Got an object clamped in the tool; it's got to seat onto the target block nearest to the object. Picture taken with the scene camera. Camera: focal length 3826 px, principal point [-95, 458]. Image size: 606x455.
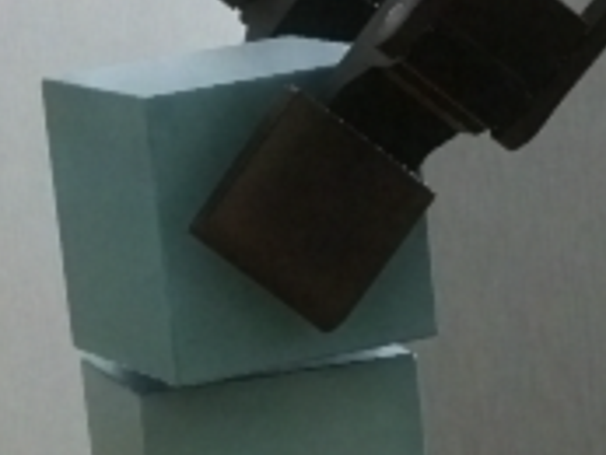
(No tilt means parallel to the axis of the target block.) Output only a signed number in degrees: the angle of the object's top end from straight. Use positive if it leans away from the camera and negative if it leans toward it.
-1.9

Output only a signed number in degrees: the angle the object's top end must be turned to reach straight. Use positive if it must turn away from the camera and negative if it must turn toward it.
1.9

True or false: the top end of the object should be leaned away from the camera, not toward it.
True

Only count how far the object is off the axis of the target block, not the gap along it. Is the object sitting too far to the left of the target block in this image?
No

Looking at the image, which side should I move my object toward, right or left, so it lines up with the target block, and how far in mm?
Left, 1.1 mm

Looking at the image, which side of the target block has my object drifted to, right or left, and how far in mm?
Right, 1.1 mm
